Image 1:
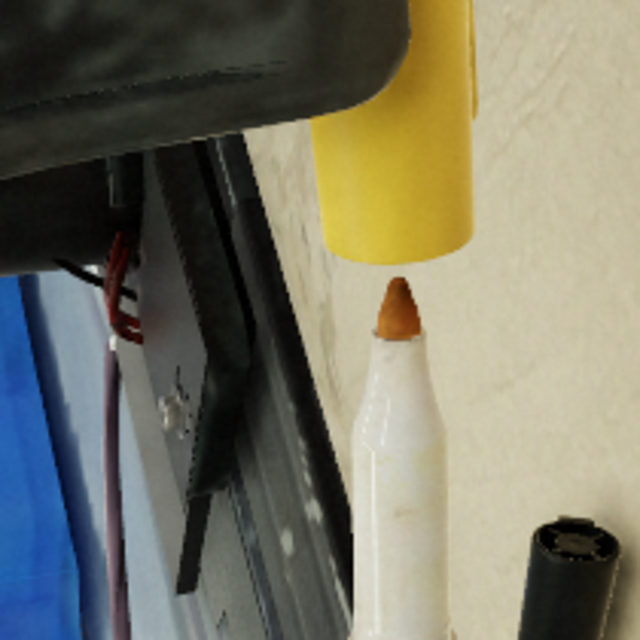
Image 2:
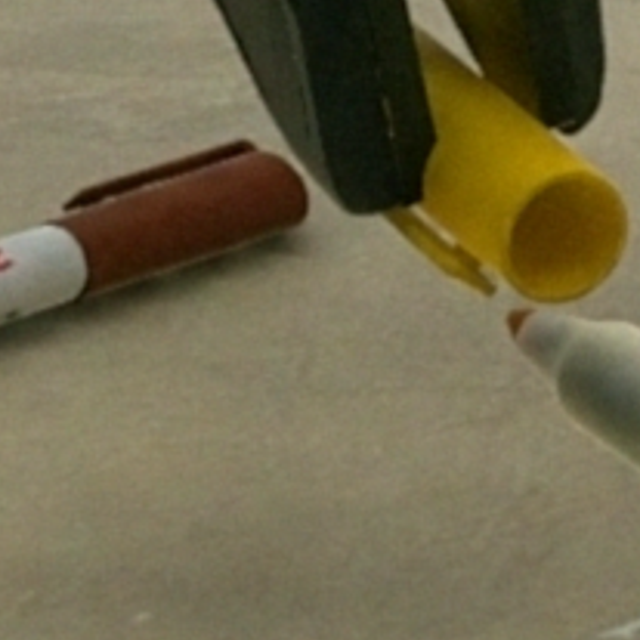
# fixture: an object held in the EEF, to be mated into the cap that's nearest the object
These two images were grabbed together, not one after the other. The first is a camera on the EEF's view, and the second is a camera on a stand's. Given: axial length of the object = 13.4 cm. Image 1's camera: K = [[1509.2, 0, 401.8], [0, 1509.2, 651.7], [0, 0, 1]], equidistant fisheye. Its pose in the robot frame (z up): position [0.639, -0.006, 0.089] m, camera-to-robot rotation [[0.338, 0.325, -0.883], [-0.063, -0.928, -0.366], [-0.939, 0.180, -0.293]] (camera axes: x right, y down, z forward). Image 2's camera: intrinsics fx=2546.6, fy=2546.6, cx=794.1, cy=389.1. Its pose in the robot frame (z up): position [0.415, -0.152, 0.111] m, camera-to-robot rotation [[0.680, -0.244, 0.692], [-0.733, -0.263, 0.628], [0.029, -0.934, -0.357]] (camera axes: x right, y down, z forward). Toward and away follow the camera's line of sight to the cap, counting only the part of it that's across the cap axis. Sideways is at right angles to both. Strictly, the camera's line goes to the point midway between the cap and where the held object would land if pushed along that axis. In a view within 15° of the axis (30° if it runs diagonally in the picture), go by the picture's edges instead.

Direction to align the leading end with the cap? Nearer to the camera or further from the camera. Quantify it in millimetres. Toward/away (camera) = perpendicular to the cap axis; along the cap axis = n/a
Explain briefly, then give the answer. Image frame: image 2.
Image 2: leading end at (512, 316), cap at (565, 238)
Image 1: leading end at (398, 277), cap at (399, 234)
Let g be the gap along the axis, d the offset away from image 2's camera, and s the offset downward in image 2
s ≈ 6.9 mm
In image 2 it looks 0.7 mm out along the axis: 0.58 g + 0.82 d - 0.03 s = 0.7
In image 1 it looks 3.4 mm out along the axis: 0.92 g + 0.18 d - 0.34 s = 3.4
Solving: g = 7.0 mm, d = -3.8 mm
So: 3.8 mm further
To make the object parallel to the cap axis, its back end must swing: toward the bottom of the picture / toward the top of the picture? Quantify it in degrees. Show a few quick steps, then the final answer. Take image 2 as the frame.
Leading end at (512, 316)
10 mm back along its center line: (583, 361)
If it were straight, that would be at (574, 374)
The difference has a component of 15.6 px toward the top of the picture
At about 14.59 px/mm, that's 15.6 / 14.59 = 1.1 mm
Its back end leans asin(1.1 / 10) = 6° that way, so its leading end points toward the bottom of the picture
So: 6° down
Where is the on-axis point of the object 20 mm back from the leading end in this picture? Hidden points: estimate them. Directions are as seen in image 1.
(401, 503)
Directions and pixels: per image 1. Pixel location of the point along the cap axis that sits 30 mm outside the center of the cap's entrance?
(426, 575)
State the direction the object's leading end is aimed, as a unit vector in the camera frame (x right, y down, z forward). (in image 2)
[-0.57, -0.33, 0.75]
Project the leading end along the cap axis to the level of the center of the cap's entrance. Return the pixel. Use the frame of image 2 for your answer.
(472, 279)
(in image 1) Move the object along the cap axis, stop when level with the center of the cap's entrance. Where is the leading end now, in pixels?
(392, 195)
